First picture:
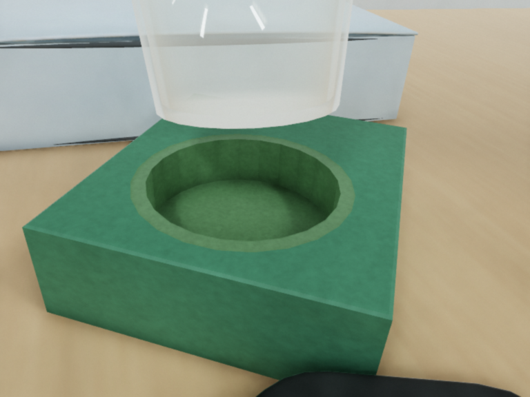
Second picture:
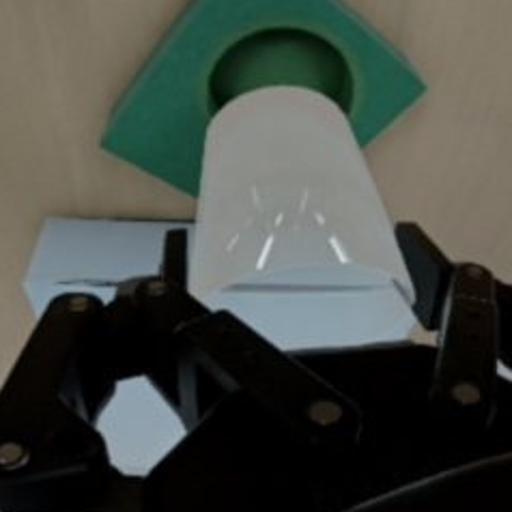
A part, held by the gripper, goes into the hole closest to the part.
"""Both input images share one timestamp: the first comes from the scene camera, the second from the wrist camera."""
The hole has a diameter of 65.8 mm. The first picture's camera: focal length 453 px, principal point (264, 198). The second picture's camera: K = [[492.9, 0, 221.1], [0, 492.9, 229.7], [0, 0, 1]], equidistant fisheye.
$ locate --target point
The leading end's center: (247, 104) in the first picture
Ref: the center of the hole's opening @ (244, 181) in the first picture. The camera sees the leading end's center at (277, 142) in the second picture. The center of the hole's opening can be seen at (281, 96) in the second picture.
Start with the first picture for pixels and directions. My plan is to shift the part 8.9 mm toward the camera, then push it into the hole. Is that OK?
No. Tilt the part's tail end 5 degrees right and 9 degrees toward the camera, pivoting on its leading end. Then make that move, and guide it straight in.
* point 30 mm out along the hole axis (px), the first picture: (247, 97)
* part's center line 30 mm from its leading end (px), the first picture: (243, 5)
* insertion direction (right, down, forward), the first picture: [-0.06, 0.84, 0.54]
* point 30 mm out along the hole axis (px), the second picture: (288, 133)
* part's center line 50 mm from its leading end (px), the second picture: (292, 243)
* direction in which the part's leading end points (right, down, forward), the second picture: [-0.03, -0.82, 0.58]
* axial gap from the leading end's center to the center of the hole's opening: 24.5 mm
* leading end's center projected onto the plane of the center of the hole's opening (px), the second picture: (272, 111)
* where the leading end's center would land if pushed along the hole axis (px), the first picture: (245, 168)
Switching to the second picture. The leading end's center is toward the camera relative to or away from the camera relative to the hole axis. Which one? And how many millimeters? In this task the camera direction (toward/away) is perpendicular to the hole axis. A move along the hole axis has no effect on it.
away, 7.5 mm
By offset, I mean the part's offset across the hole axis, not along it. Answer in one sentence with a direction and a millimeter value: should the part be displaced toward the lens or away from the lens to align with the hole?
It should be displaced 7.5 mm toward the lens.
